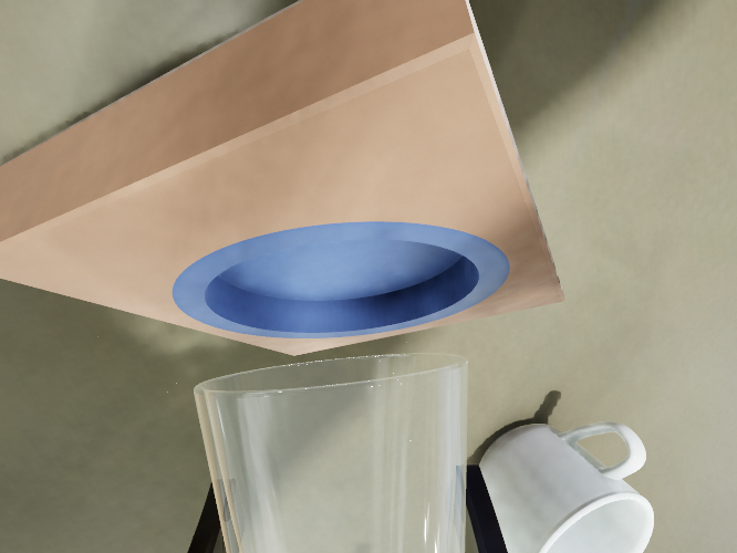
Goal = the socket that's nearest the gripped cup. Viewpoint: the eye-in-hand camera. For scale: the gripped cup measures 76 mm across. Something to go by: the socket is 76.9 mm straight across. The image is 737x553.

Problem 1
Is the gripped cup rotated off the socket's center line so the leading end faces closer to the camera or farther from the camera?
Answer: closer
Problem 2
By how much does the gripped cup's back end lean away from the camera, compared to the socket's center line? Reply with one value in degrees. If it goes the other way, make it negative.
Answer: 15.4
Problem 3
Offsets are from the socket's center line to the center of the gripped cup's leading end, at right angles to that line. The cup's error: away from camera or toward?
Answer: Away from the camera.
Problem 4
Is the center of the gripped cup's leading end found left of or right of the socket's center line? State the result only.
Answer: left
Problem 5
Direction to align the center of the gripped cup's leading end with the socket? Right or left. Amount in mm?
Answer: 4.6 mm right
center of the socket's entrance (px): [343, 297]
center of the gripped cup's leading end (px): [332, 368]
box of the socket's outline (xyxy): [204, 239, 479, 332]
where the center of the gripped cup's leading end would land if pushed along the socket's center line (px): [328, 307]
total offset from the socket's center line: 9.7 mm
